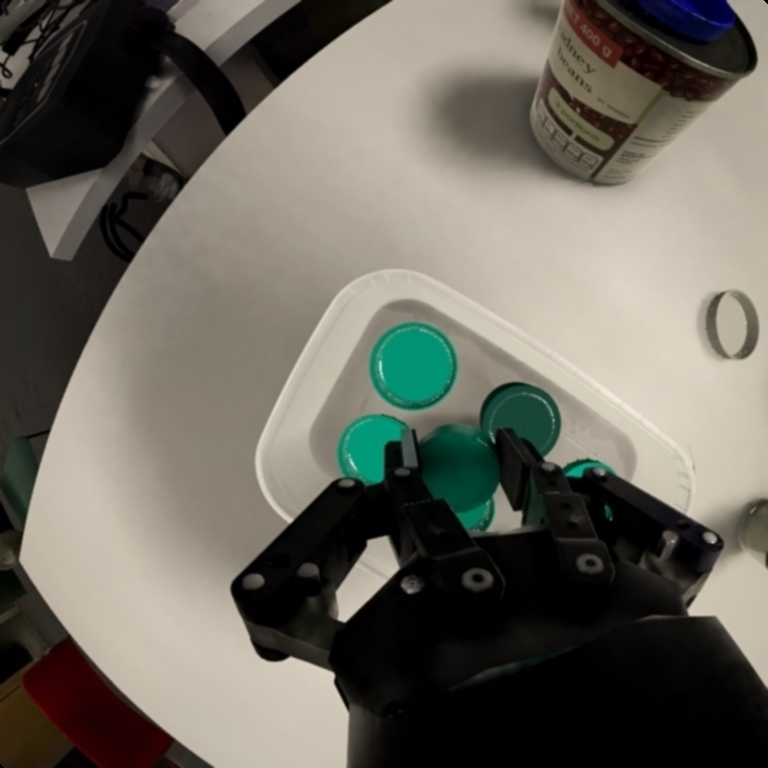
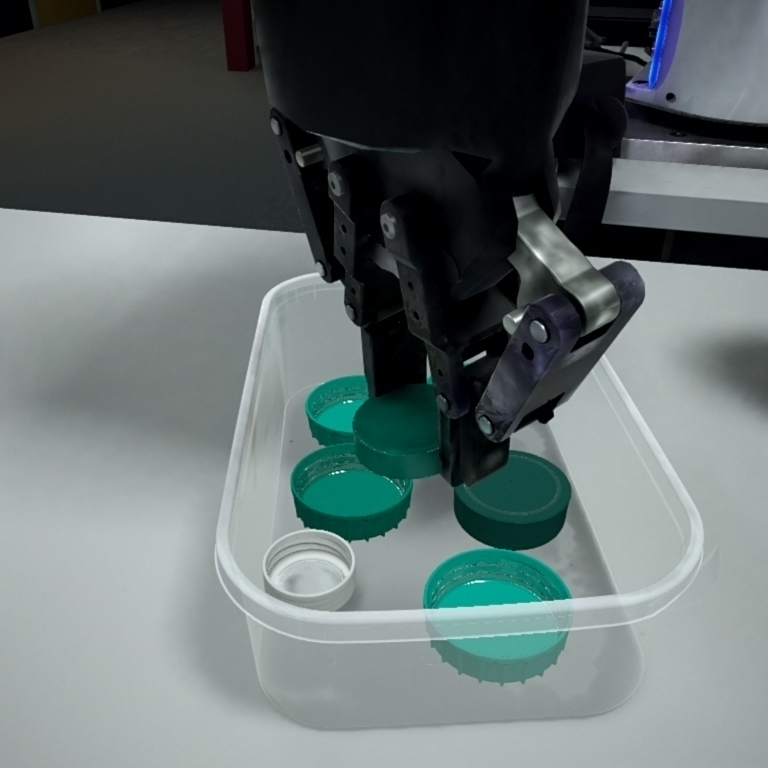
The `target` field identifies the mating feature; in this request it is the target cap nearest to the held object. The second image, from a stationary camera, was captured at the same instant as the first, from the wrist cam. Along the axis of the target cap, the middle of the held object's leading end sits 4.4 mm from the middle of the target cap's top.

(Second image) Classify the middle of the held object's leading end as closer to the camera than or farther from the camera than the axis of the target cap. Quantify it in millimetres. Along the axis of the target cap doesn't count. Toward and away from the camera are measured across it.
Farther, 15.0 mm
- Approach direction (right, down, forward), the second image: [0.00, 0.86, 0.52]

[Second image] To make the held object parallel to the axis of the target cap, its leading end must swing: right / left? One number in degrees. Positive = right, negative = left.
-7.1

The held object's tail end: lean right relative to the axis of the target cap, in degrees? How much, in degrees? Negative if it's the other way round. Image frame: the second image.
-7.1
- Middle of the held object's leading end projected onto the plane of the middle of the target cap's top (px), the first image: (455, 462)
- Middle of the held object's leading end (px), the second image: (414, 440)
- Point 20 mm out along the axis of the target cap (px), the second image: (350, 427)
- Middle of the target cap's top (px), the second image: (351, 476)

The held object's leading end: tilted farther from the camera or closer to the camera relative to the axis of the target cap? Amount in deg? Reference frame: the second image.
Farther, 3.2 deg
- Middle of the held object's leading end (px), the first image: (455, 465)
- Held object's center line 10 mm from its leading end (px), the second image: (411, 417)
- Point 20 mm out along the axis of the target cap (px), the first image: (454, 530)
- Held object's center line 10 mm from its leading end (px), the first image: (455, 475)
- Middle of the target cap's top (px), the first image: (454, 511)

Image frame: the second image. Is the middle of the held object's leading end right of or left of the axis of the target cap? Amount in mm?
Right, 21.2 mm

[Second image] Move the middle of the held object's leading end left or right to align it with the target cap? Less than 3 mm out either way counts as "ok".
Left
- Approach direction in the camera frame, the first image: [0.17, -0.10, 0.98]
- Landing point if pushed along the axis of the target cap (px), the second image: (413, 450)
